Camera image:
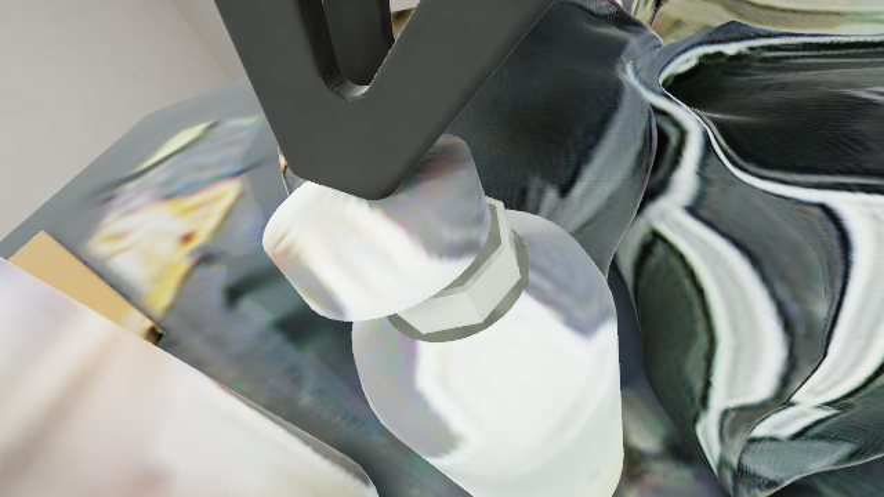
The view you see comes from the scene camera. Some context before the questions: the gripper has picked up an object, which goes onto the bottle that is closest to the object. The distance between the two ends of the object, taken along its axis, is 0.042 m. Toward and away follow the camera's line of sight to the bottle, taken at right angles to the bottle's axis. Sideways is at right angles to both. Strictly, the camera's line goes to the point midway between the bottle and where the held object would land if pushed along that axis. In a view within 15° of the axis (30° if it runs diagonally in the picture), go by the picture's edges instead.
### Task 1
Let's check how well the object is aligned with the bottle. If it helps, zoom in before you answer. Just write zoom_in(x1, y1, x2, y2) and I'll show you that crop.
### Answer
zoom_in(210, 100, 580, 470)
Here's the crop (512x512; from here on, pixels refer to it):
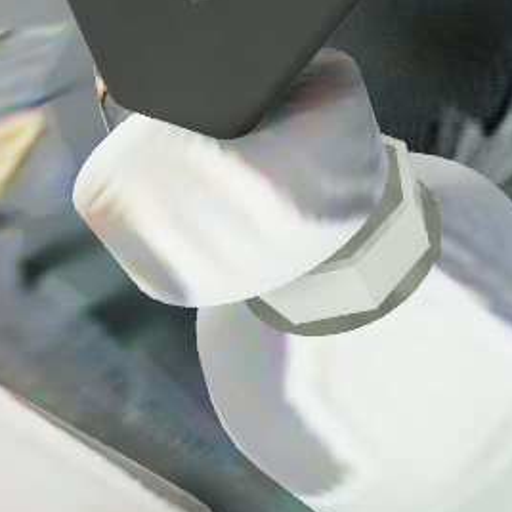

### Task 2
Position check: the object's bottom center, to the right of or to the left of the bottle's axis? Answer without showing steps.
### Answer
Left

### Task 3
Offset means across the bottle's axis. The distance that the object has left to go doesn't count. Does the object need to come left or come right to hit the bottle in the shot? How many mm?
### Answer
Right, 7.1 mm

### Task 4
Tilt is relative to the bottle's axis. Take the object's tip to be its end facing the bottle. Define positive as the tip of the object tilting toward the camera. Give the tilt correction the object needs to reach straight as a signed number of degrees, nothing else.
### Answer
-7

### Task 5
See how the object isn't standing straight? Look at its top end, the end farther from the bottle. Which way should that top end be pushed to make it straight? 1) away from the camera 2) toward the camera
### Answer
2

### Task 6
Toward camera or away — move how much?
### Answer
2.5 mm away from the camera.

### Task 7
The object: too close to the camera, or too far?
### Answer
Too close

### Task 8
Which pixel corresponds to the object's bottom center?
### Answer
(256, 201)

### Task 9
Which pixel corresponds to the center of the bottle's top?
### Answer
(310, 193)

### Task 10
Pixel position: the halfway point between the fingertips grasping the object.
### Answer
(214, 74)

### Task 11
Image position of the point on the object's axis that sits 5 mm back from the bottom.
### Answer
(241, 172)

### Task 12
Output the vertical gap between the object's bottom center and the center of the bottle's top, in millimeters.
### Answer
5.8 mm

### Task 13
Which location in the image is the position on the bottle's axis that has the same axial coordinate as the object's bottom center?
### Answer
(296, 165)

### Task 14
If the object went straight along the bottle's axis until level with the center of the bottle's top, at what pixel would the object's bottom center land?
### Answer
(273, 228)
